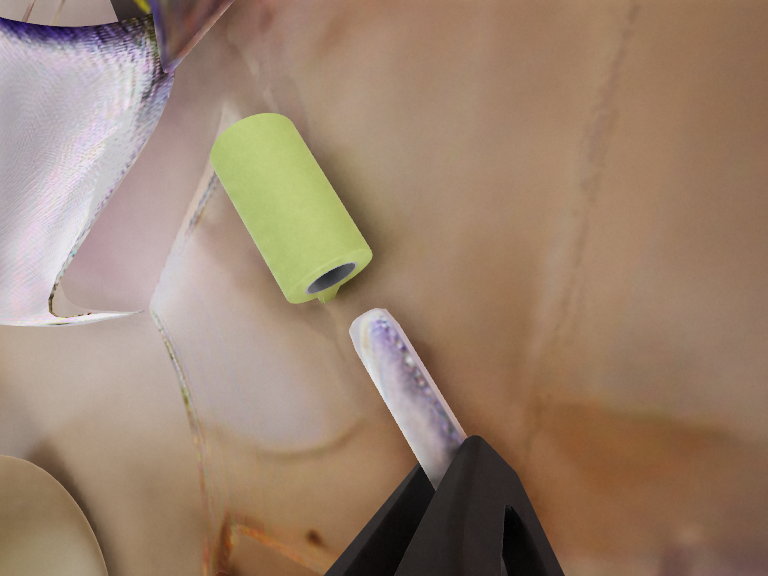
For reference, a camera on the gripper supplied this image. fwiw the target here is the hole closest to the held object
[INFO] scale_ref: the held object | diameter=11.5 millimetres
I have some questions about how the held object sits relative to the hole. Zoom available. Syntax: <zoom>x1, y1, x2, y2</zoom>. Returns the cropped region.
<zoom>230, 200, 520, 490</zoom>
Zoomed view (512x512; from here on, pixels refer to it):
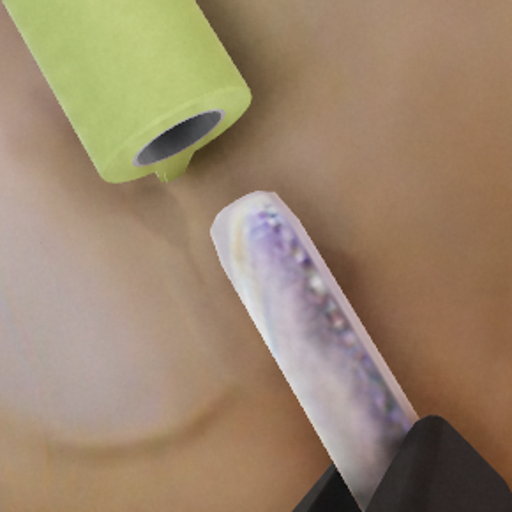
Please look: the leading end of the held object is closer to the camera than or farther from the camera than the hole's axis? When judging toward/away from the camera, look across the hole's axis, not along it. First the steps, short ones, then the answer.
Leading end at [238, 204], hole at [179, 138]
Gap along the axis ≈ 12.6 mm
Pushed straight in, it lands at [191, 125]
Its miss has a component of 5.4 px closer to the camera
Scale that way ≈ 1.88 px/mm
Offset = 5.4 / 1.88 = 2.9 mm
Answer: closer
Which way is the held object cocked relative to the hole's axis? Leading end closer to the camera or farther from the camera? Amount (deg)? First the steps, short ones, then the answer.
If it were straight, the held object would be seen about 82° from end-on
It's seen about 78° from end-on
Its rear end leans 82 - 78 = 4° closer to the camera, so its leading end points farther from the camera
Answer: farther, 4 degrees
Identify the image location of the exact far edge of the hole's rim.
[185, 147]
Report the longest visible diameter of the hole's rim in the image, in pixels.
97 px
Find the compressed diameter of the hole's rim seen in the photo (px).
24 px
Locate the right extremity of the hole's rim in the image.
[221, 114]
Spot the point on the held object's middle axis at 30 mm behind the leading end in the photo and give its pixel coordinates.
[360, 412]
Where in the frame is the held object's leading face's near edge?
[234, 197]
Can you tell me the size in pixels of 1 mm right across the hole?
7.3
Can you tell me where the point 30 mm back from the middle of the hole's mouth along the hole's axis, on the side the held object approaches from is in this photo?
[292, 329]
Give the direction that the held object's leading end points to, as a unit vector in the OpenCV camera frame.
[-0.51, -0.83, 0.24]
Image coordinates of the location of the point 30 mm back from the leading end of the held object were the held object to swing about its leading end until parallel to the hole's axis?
[360, 409]
